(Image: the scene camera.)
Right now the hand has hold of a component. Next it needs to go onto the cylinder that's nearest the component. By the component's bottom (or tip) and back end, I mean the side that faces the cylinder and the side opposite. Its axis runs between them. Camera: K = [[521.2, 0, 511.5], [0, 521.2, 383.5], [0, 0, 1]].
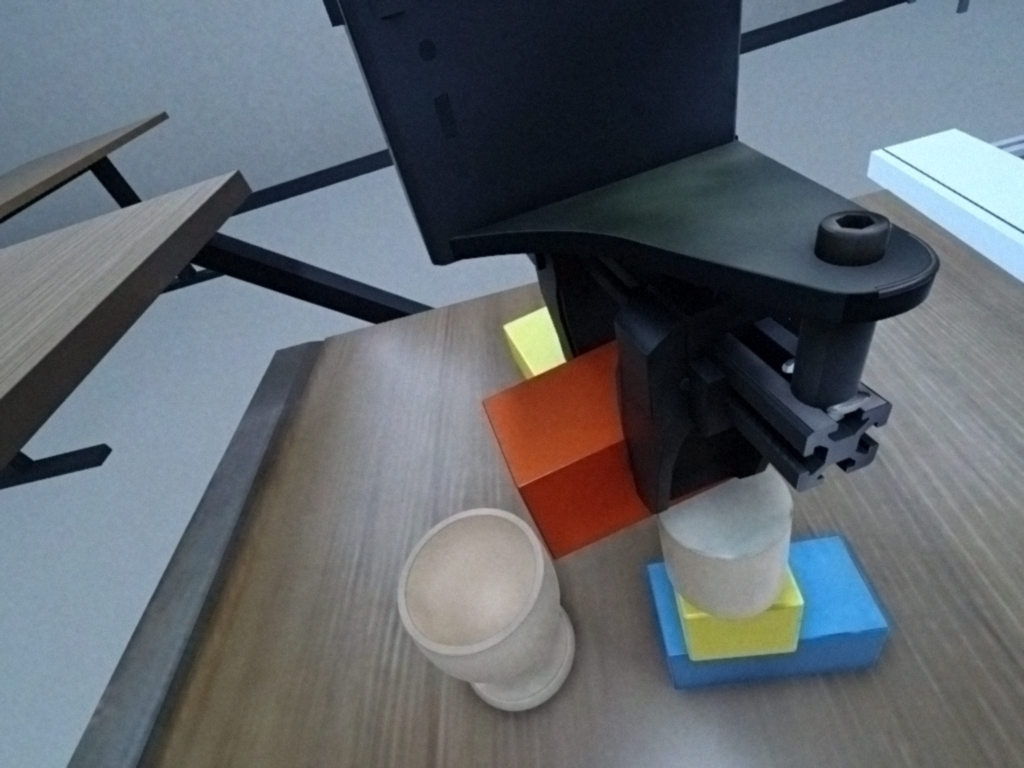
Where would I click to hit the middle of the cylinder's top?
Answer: (720, 498)

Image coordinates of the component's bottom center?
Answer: (643, 463)

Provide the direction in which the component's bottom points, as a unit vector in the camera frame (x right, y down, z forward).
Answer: [0.30, 0.71, 0.64]

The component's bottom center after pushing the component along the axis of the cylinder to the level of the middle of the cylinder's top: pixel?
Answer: (643, 466)

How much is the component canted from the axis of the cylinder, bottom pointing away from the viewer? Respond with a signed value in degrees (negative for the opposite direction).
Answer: 0

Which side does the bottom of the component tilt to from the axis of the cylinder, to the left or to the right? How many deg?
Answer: right, 1°

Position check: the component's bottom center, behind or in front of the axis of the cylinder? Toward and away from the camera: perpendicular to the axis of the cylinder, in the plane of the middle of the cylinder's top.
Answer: behind

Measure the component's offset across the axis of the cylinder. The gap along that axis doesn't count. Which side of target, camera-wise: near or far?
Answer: Far.
